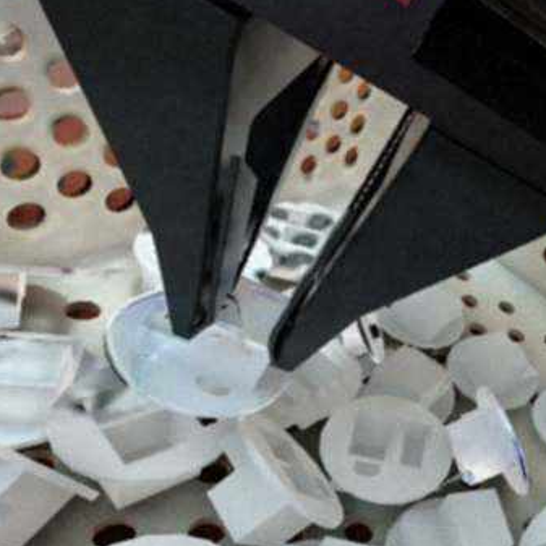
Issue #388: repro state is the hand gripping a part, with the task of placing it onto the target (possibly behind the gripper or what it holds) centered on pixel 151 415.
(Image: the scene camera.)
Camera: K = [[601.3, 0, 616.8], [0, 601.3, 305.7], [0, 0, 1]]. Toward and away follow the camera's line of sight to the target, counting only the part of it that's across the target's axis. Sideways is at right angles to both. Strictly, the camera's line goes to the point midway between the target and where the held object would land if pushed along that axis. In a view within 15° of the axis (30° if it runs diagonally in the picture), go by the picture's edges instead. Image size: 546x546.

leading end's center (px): [203, 355]
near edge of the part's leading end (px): [193, 421]
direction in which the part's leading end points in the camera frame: [-0.65, 0.65, 0.39]
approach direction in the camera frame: [-0.48, 0.73, 0.50]
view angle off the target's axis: 39°
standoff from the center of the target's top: 21.2 mm
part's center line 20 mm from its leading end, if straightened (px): [217, 284]
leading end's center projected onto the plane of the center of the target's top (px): [190, 419]
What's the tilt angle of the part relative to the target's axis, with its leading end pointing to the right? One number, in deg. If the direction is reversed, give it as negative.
-12
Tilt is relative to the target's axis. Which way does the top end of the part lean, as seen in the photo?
Right
